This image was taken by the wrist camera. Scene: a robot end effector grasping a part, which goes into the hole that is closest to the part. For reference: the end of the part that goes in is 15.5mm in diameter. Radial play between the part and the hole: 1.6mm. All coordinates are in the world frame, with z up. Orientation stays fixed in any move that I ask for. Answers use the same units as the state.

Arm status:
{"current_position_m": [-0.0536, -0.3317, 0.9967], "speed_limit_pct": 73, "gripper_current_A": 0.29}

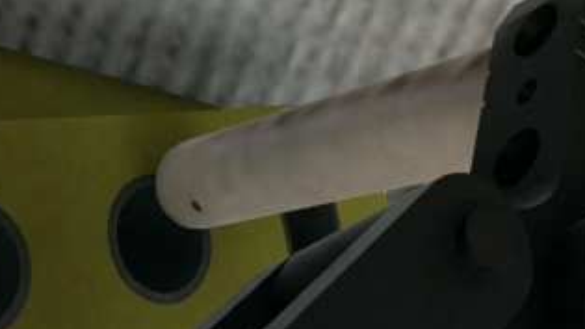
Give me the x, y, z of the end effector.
[-0.0536, -0.3317, 0.9967]
